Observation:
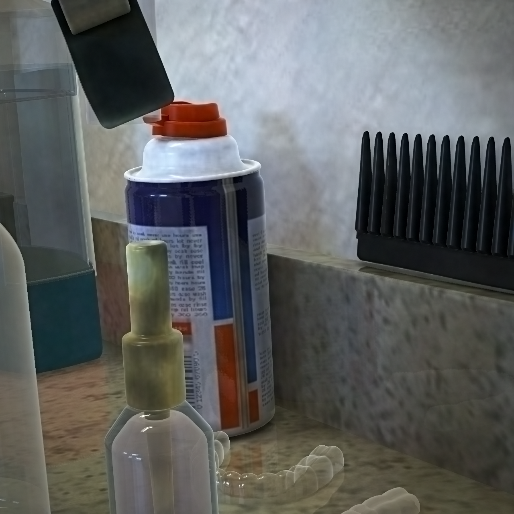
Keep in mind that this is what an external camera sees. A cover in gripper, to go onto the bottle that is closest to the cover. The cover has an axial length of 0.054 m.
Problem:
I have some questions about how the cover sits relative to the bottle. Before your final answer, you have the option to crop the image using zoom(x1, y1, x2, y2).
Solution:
zoom(30, 90, 260, 320)
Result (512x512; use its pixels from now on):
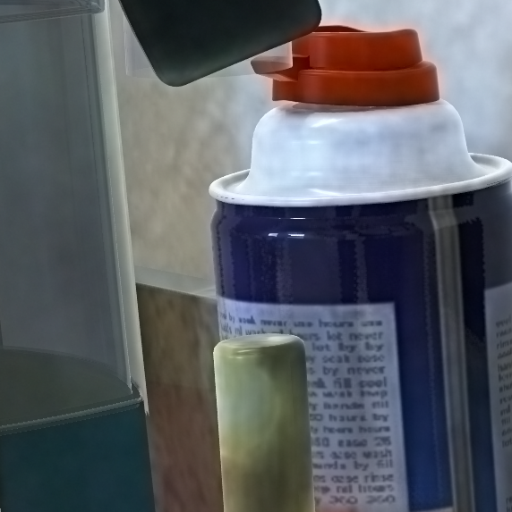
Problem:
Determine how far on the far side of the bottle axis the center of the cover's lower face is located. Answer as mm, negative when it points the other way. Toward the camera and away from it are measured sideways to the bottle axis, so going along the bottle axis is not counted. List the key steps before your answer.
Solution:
Bottom at (209, 69), bottle at (258, 340)
Gap along the axis ≈ 35.8 mm
Pushed straight on, it lands at (232, 346)
Its miss has a component of 3.6 px towards the camera
Scale that way ≈ 1.42 px/mm
Offset = 3.6 / 1.42 = 2.5 mm
Final answer: -2.5
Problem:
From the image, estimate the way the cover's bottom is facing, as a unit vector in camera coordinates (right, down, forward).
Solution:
[0.04, 0.98, 0.21]
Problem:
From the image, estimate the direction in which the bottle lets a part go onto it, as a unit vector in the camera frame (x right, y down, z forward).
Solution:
[0.06, 0.98, 0.20]
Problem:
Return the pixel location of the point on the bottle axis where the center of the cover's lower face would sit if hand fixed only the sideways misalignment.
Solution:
(237, 66)
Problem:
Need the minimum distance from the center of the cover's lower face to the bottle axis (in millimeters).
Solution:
4.3
